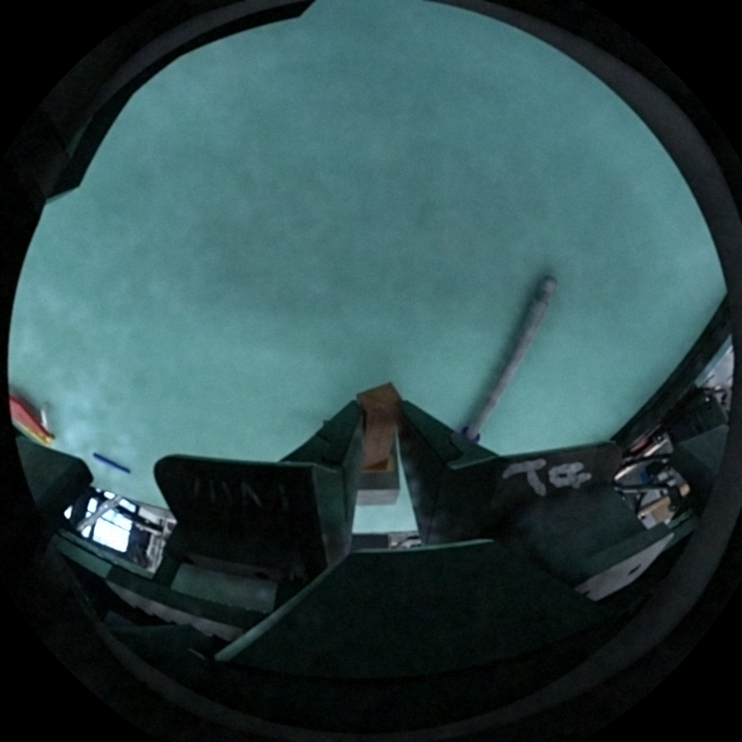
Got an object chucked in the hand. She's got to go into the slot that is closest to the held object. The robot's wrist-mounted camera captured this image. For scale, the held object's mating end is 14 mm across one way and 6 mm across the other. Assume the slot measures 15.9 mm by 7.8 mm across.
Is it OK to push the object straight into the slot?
Not yet. Roll the object 24.0° clockwise, as seen from its rear end. Then slide it straight in.
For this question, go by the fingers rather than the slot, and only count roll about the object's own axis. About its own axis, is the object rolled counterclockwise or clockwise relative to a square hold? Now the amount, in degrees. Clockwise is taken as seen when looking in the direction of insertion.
counterclockwise, 24.1°
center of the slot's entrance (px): [374, 463]
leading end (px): [374, 460]
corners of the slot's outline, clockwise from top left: [358, 456], [389, 456], [390, 470], [358, 470]
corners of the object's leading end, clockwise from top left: [360, 462], [385, 452], [388, 458], [363, 468]
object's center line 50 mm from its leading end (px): [378, 402]
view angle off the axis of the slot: 24.0°
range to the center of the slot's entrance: 15.3 cm
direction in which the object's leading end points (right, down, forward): [-0.02, 0.67, 0.74]
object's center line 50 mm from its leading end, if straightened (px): [379, 402]
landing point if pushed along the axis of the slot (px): [374, 464]
